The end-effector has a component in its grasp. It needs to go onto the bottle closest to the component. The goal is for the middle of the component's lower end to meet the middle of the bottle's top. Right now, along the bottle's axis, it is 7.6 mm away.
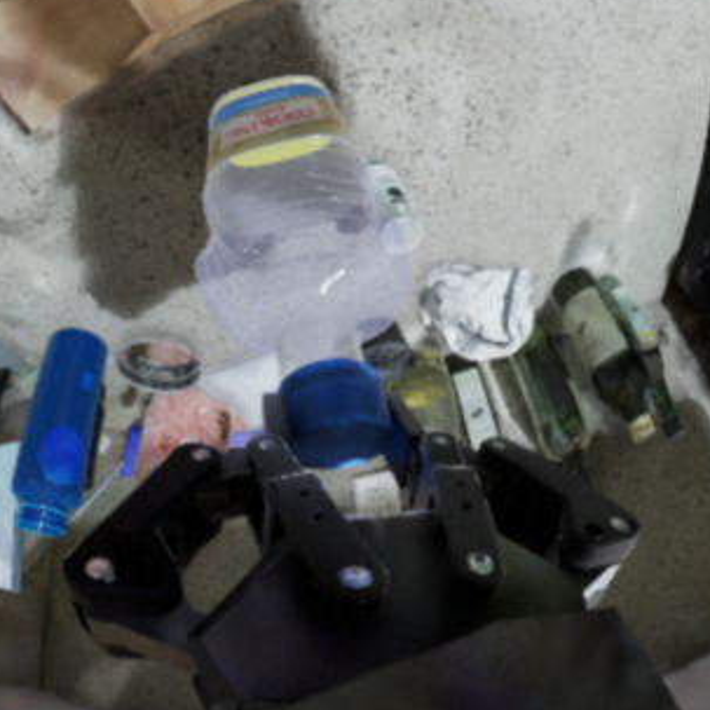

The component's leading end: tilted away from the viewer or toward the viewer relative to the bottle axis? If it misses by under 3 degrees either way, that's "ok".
ok

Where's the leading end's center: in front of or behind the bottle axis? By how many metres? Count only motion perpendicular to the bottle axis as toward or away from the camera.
0.0037 m in front

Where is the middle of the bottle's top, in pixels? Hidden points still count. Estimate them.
(322, 377)

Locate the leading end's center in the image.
(329, 388)

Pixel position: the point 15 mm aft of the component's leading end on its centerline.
(333, 421)

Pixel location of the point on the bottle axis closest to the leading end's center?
(324, 393)

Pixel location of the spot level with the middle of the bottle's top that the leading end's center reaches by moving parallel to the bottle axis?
(326, 372)
